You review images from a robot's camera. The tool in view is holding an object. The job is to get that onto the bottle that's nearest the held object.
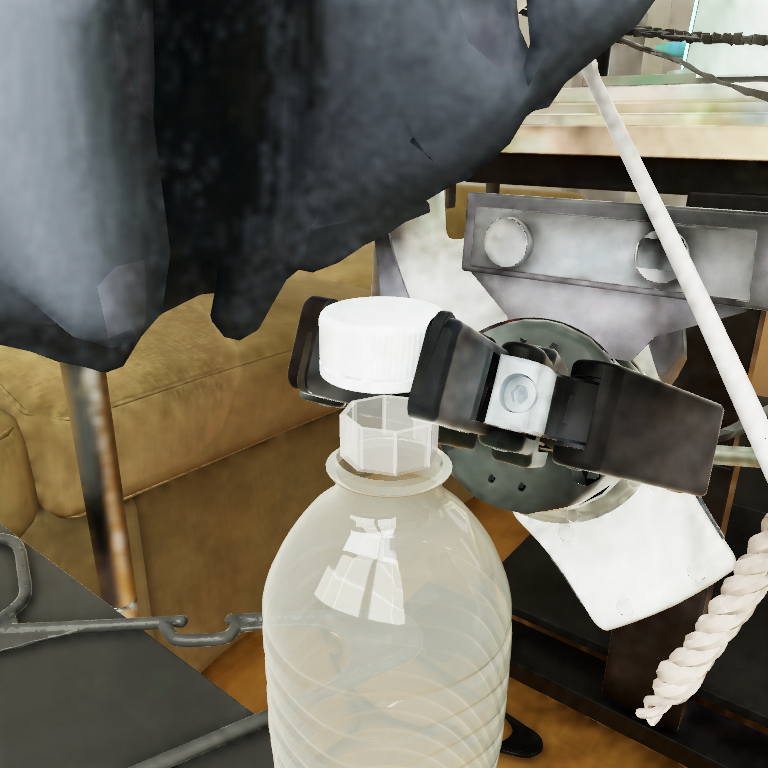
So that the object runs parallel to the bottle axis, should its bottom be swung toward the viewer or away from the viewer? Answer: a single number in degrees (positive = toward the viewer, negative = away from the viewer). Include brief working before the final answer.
Bottom at [383, 370]
10 mm back along its center line: [383, 328]
If it were straight, that would be at [384, 328]
The difference has a component of 0.2 px toward the viewer
At about 1.22 px/mm, that's 0.2 / 1.22 = 0.2 mm
Its top leans asin(0.2 / 10) = 1° that way, so its bottom points away from the viewer
Final answer: 1
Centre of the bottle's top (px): [389, 412]
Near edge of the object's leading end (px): [382, 394]
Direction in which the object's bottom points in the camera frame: [-0.01, 0.93, 0.36]
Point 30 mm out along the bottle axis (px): [391, 285]
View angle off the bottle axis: 67°
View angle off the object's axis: 70°
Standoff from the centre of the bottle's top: 10.8 mm
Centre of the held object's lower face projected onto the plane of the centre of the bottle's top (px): [382, 414]
